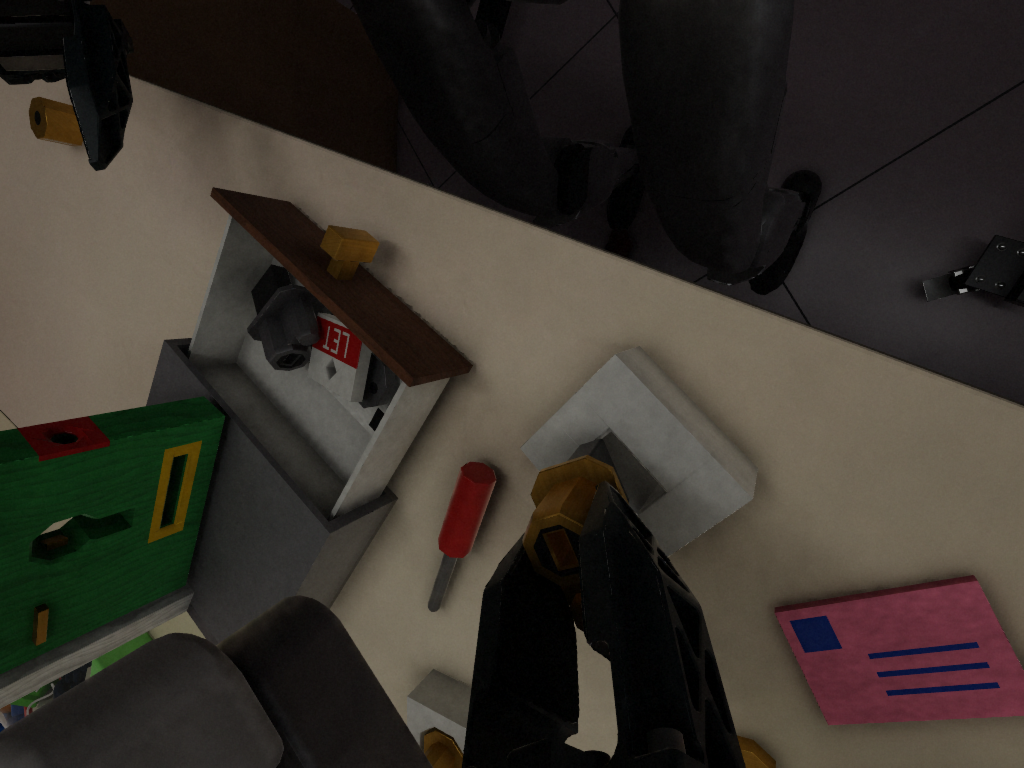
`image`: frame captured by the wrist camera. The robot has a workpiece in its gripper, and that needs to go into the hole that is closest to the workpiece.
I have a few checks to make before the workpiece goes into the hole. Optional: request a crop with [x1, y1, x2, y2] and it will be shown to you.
[480, 330, 740, 590]
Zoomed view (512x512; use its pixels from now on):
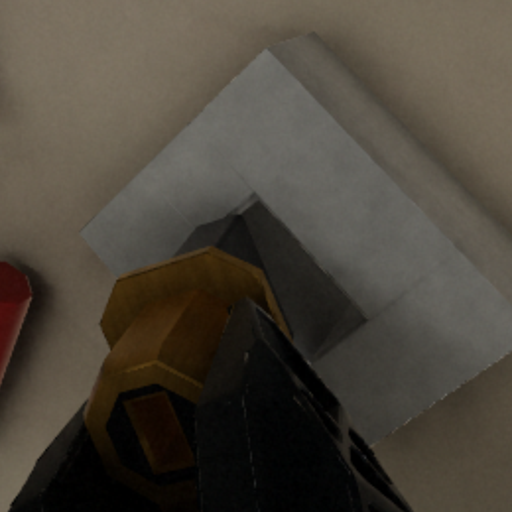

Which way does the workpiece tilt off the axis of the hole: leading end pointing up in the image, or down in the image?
Up

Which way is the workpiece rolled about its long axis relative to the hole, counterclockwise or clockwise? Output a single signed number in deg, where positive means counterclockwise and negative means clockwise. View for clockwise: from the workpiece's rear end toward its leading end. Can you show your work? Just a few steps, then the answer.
Across its leading end, its midline runs from [217, 218] to [272, 345]
Matched to the hole, that would run from [195, 231] to [295, 333]
So it's rolled about 22° clockwise
Answer: -22

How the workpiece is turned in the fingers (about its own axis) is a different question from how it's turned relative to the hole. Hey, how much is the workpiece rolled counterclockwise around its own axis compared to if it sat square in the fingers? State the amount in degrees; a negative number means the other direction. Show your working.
Across its leading end, its midline runs from [217, 218] to [272, 345]
Square in the fingers, that would run from [203, 225] to [287, 338]
So it's rolled about 14° clockwise
Answer: -14

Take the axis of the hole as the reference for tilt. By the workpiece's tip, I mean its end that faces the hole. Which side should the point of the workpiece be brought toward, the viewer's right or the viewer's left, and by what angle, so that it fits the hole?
The viewer's right, 7°

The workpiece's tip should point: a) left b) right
b
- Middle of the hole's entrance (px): [282, 277]
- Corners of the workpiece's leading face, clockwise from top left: [193, 226], [242, 210], [297, 338], [247, 351]
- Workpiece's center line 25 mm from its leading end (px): [213, 337]
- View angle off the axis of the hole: 25°
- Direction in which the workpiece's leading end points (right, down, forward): [0.37, -0.20, 0.91]
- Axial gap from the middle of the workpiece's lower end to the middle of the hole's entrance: 3.2 mm
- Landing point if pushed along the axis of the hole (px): [250, 276]
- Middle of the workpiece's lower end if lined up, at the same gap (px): [277, 282]
